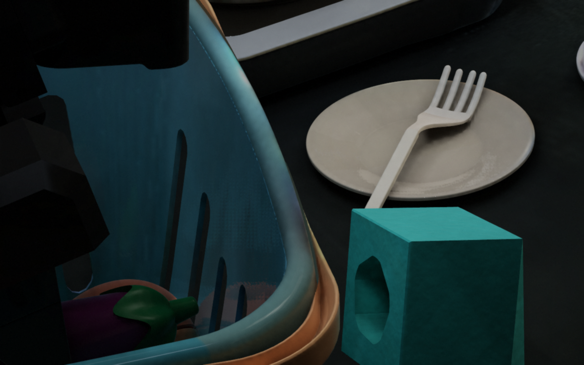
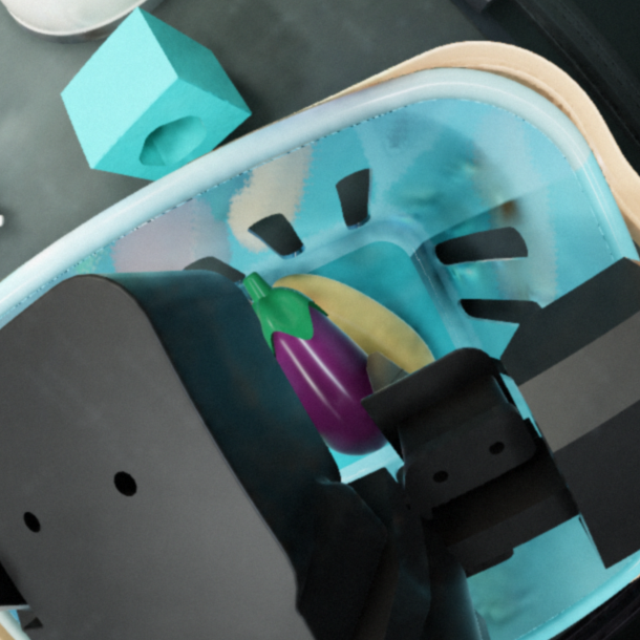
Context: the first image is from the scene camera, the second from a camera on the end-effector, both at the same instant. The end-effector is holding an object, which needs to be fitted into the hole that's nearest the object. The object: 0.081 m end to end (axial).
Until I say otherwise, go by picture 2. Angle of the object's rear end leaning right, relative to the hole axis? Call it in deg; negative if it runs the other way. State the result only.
6

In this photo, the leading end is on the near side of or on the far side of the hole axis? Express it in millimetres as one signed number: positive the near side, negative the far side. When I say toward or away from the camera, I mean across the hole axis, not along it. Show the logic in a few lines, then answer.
Picture 2: leading end at [248, 275], hole at [173, 142]
Picture 1: leading end at [196, 304], hole at [371, 299]
Let g be the gap along the axis, d the offset away from picture 2's camera, and s the offset to the right in picture 2
s ≈ -0.3 mm
In picture 2 it looks 52.5 mm out along the axis: 0.85 g + 0.53 d = 52.5
In picture 1 it looks -0.5 mm across the axis (down is positive): 0.74 d + 0.67 s = -0.5
Solving: g = 62.0 mm, d = -0.4 mm
Answer: 0.4

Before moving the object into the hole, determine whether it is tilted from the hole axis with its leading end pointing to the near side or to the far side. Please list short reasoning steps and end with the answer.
If it were straight, the object would be seen about 75° from end-on
It's seen about 92° from end-on
Its rear end leans 92 - 75 = 17° to the far side, so its leading end points to the near side
Answer: Near side

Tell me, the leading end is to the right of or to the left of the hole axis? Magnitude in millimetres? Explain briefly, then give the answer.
Leading end at [248, 275], hole at [173, 142]
Gap along the axis ≈ 62.3 mm
Pushed straight in, it lands at [172, 142]
Its miss has a component of 0.7 px left
Scale that way ≈ 2.54 px/mm
Offset = 0.7 / 2.54 = 0.3 mm
Answer: Left, 0.3 mm
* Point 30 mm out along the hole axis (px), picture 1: [288, 302]
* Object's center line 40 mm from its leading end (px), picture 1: [81, 345]
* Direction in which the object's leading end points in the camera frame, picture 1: [0.91, -0.31, 0.26]
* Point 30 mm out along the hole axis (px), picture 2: [206, 202]
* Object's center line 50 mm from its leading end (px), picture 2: [333, 384]
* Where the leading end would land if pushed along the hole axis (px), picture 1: [371, 298]

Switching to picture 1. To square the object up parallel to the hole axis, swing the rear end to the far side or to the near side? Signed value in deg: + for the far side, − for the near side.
-7

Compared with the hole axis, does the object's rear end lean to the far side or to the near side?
Far side
